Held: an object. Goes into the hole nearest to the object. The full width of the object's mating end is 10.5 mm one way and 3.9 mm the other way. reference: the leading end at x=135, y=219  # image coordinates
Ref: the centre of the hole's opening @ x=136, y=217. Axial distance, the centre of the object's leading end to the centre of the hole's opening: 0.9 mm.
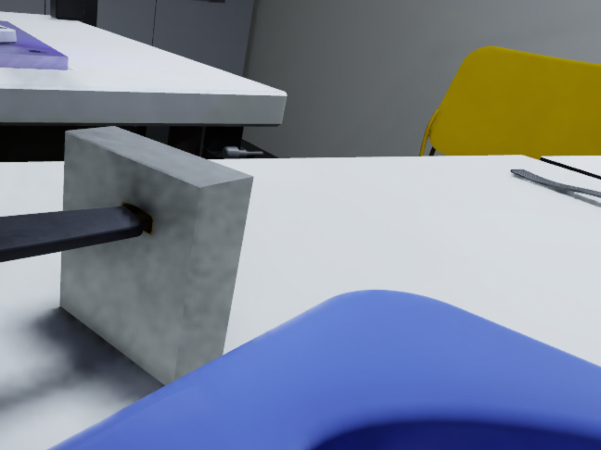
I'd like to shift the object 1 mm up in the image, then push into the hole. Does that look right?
No. Swing the object's back end 5 deg down in the image and 2 deg closer to the camera, pivoting on its leading end. Twist it 14 deg counterclockwise, as seen from its back end. Then make that move, and guide it straight in.

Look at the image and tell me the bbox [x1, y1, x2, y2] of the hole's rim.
[121, 203, 152, 233]

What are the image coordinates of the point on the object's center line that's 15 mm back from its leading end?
x=83, y=226

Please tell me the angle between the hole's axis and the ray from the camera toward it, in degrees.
51

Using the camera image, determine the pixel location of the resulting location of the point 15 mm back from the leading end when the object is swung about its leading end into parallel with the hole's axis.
x=85, y=231

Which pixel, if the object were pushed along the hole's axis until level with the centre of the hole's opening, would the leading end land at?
x=137, y=219

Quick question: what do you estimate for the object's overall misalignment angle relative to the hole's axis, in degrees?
5
